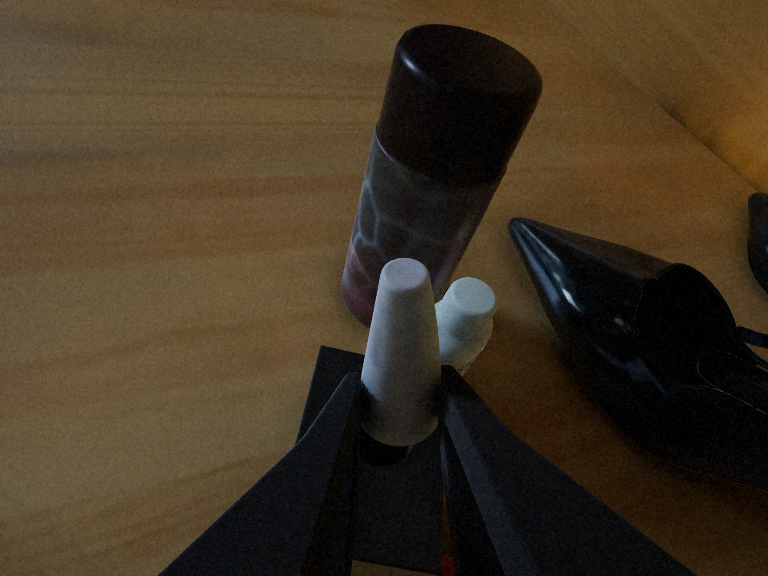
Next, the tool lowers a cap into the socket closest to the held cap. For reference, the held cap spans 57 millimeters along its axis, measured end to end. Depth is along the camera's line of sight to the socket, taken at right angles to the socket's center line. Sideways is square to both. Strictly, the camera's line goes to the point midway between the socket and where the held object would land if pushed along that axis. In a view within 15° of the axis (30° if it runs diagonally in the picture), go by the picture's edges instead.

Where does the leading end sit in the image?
(398, 408)

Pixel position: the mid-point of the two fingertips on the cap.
(398, 388)

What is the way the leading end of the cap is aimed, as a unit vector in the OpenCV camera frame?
[0.00, 0.64, 0.76]

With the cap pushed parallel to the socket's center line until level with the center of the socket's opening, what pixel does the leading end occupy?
(383, 435)

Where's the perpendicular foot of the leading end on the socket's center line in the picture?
(392, 401)

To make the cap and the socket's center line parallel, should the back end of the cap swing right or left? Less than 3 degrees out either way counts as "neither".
right

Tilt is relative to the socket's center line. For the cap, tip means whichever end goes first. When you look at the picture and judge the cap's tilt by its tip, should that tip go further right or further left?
The tip should go further left.

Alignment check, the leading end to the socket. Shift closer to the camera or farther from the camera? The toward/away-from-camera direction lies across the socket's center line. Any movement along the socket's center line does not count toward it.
farther

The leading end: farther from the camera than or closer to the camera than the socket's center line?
closer

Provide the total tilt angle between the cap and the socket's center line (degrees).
12 degrees
